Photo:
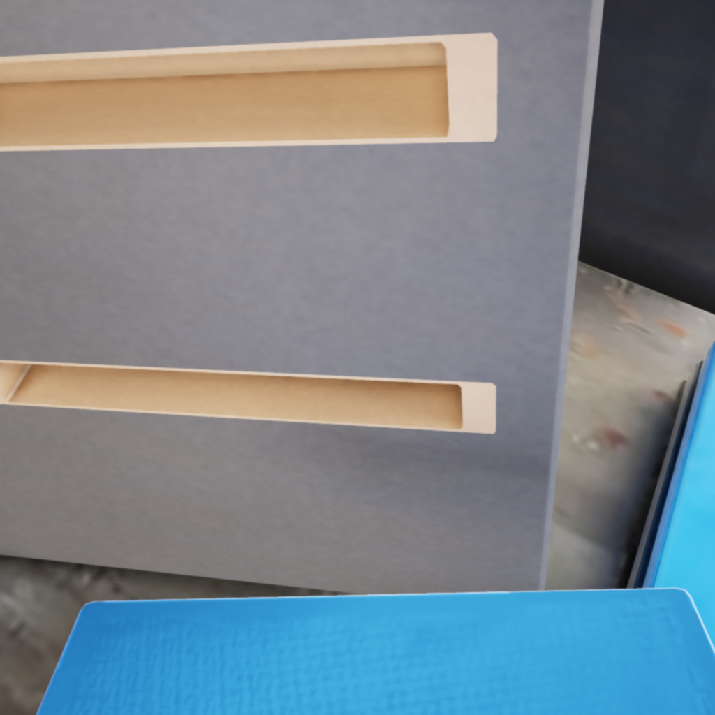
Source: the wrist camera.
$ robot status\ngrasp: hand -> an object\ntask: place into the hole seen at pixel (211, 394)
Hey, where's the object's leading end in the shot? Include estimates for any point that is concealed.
(385, 608)
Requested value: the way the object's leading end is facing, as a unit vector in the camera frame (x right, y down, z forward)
[0.03, -0.56, 0.83]
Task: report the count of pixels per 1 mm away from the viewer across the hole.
4.3
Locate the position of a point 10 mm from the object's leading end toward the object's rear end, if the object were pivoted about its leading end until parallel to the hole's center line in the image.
(371, 697)
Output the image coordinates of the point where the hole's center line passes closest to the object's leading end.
(144, 559)
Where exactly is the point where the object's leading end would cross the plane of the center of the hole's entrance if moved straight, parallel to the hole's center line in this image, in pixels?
(413, 432)
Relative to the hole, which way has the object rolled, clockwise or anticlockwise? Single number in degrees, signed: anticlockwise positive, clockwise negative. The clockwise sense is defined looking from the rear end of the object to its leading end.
-3.3
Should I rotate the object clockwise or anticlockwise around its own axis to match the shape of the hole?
anticlockwise
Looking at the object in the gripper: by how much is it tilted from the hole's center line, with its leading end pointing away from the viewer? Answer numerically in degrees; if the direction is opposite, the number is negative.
14.4
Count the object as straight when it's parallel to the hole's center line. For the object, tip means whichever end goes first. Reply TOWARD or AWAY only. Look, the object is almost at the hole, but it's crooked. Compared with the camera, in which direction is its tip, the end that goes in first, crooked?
AWAY
